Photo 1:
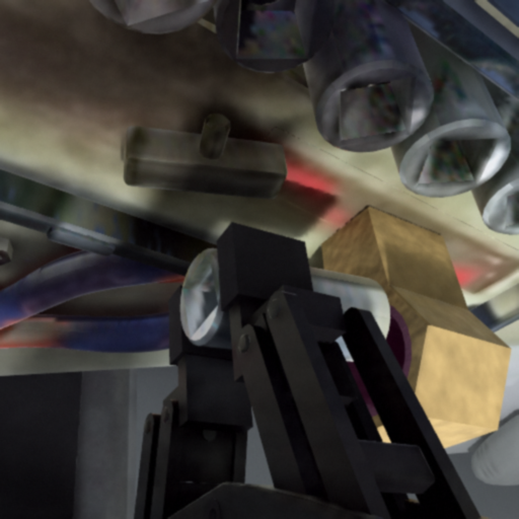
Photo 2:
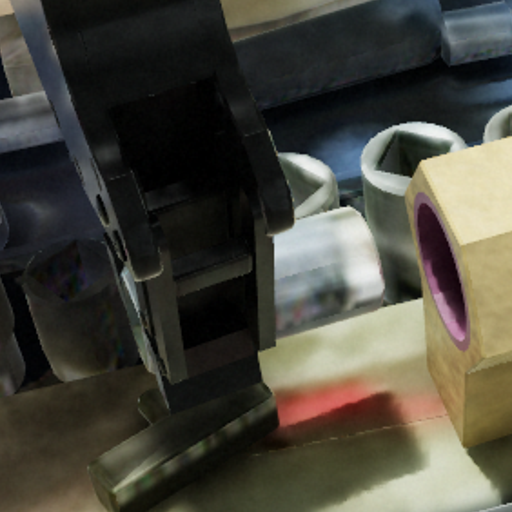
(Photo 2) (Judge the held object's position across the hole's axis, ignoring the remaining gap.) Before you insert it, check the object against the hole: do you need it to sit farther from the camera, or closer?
Closer
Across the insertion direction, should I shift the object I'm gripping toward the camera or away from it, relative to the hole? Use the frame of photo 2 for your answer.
I should shift it toward the camera.
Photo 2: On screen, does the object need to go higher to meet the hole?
No
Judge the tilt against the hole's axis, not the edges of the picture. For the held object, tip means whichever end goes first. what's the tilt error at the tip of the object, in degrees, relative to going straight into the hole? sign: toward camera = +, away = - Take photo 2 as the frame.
-5°
